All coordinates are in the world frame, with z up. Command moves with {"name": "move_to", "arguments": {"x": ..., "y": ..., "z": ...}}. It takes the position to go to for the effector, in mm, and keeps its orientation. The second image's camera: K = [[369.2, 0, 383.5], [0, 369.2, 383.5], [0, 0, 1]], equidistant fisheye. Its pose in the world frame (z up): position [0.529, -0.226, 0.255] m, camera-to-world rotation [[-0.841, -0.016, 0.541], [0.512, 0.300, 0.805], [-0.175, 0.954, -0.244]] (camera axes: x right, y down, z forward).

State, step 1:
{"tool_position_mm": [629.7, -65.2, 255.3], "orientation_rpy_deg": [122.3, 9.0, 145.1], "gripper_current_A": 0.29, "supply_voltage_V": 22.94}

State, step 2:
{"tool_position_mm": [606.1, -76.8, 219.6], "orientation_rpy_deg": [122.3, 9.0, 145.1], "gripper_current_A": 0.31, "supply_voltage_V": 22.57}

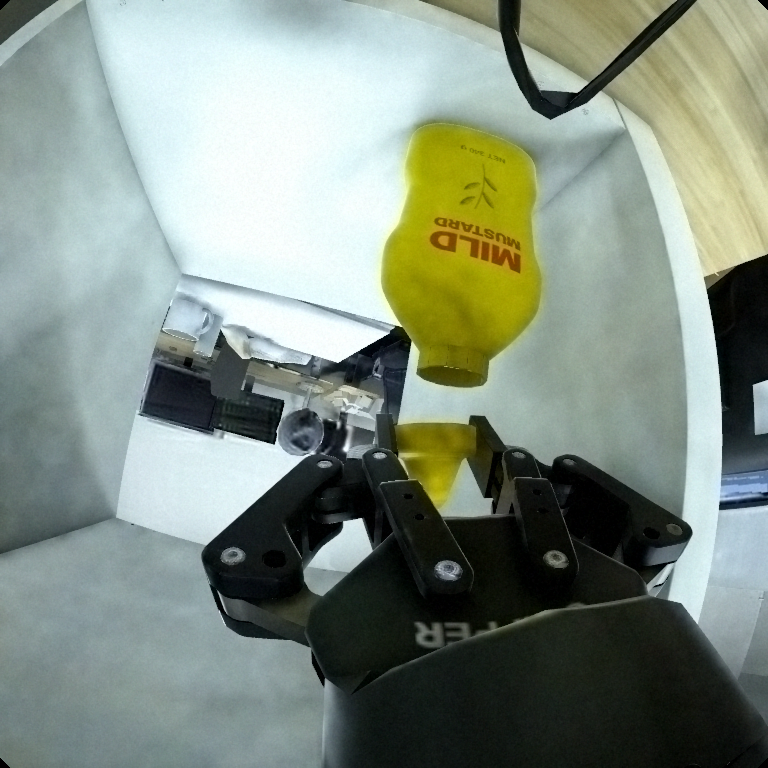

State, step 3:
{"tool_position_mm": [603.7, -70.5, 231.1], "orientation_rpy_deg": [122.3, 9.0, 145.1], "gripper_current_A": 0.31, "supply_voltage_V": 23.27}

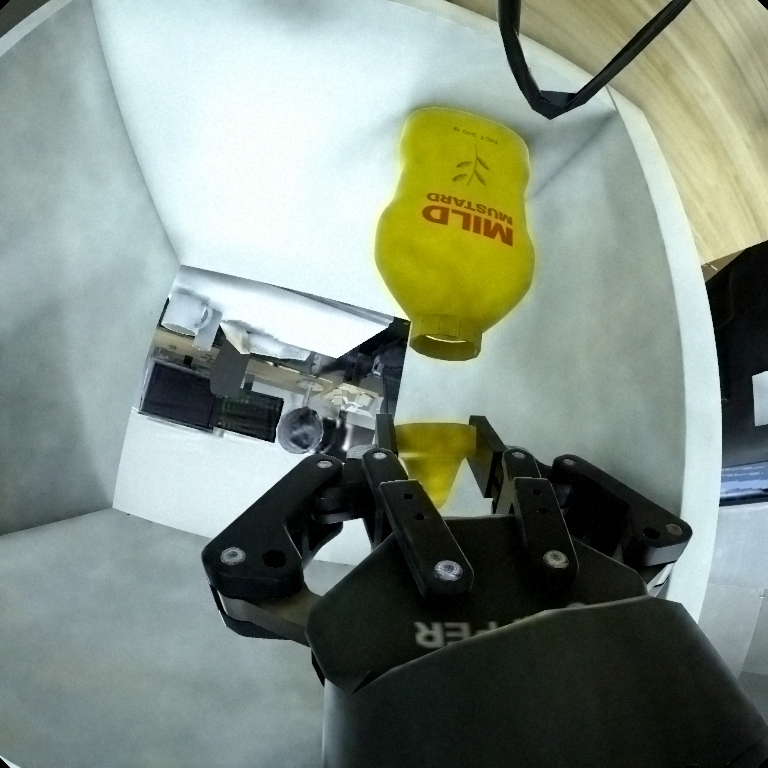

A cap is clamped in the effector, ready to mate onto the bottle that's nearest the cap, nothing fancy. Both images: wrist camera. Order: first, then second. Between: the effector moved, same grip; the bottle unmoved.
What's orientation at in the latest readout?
[122.3, 9.0, 145.1]
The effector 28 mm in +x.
{"name": "move_to", "arguments": {"x": 631.7, "y": -70.5, "z": 231.1}}
